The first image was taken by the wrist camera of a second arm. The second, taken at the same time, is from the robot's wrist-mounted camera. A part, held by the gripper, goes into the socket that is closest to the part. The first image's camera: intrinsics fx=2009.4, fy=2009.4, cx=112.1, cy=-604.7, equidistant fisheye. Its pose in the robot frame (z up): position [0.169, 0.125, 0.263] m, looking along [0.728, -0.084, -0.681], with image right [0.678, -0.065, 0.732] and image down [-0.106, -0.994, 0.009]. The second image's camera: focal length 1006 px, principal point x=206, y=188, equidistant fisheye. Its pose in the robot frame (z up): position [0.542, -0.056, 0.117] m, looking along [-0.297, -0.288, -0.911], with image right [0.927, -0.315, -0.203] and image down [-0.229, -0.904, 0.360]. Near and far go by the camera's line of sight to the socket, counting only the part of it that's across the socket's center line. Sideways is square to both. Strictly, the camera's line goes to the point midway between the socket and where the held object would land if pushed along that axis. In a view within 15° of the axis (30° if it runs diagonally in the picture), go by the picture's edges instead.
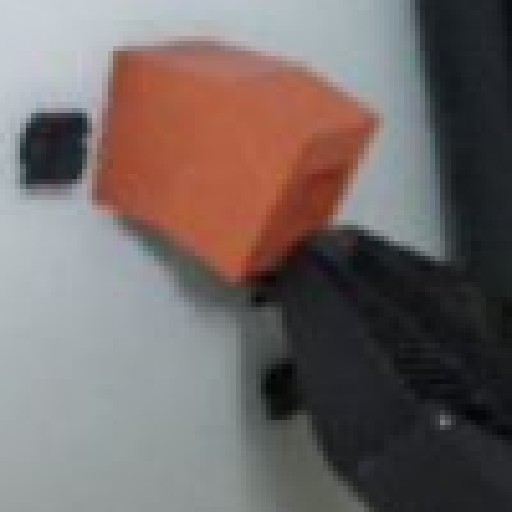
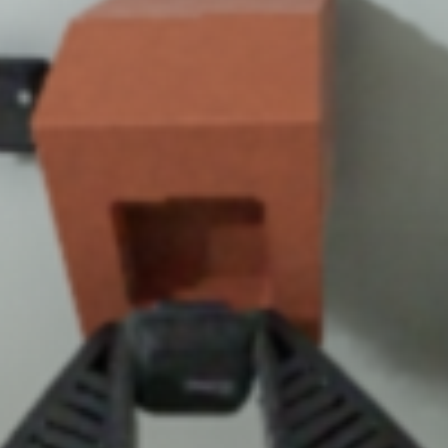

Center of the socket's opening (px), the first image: x=308, y=205
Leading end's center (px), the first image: x=299, y=248
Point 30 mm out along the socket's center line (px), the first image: x=408, y=273
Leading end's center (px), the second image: x=191, y=326
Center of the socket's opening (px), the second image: x=192, y=256
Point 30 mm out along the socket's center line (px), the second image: x=166, y=440
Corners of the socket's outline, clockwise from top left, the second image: x=107, y=199, x=264, y=198, x=270, y=308, x=128, y=307
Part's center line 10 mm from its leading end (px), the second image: x=194, y=382
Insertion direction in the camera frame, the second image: [0.09, -0.64, 0.76]
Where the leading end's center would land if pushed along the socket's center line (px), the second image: x=193, y=309
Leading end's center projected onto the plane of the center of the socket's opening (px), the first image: x=288, y=241
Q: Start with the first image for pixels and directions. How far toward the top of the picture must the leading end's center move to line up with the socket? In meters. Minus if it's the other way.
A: 0.0096
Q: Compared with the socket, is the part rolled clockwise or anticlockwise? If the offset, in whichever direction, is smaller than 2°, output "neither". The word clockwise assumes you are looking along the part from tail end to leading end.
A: Clockwise
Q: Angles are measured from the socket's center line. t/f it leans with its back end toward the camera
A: false
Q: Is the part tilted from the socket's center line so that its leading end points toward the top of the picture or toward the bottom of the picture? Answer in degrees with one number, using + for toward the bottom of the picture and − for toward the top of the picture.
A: 3
